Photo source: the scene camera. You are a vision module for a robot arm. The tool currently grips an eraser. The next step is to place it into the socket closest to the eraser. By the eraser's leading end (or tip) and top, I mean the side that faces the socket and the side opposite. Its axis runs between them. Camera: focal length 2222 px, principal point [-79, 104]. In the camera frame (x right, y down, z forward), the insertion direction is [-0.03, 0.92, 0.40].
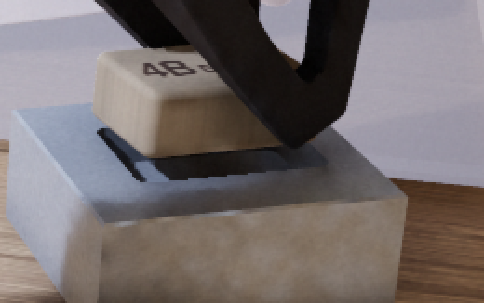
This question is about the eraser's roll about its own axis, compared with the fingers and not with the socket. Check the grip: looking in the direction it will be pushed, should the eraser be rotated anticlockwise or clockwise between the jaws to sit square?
It should be rotated anticlockwise between the jaws.

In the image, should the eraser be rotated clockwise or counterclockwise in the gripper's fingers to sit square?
counterclockwise

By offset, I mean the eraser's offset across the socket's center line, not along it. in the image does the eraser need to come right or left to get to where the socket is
right

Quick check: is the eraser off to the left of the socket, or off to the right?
It's off to the left.

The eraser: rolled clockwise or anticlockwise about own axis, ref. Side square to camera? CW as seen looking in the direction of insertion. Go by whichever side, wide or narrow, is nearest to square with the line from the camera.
Anticlockwise

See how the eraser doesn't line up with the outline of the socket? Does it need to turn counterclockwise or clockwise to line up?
clockwise

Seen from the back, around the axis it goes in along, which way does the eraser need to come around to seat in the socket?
Clockwise

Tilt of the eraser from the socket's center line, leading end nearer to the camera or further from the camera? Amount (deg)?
Nearer, 2.6°

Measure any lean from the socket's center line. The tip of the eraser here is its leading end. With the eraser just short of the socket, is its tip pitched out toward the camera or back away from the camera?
Out toward the camera

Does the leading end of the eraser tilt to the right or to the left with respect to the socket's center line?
Left

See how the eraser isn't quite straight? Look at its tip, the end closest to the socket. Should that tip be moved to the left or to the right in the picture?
Right
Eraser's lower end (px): [203, 129]
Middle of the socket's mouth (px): [211, 146]
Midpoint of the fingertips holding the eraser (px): [270, 107]
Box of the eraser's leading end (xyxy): [87, 99, 320, 162]
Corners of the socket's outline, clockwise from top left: [93, 128], [277, 112], [333, 165], [140, 184]
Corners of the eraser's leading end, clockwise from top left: [87, 114], [256, 99], [320, 144], [145, 162]
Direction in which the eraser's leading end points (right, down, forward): [-0.07, 0.93, 0.36]
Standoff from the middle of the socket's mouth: 2.7 mm
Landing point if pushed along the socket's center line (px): [202, 141]
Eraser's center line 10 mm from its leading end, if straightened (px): [207, 82]
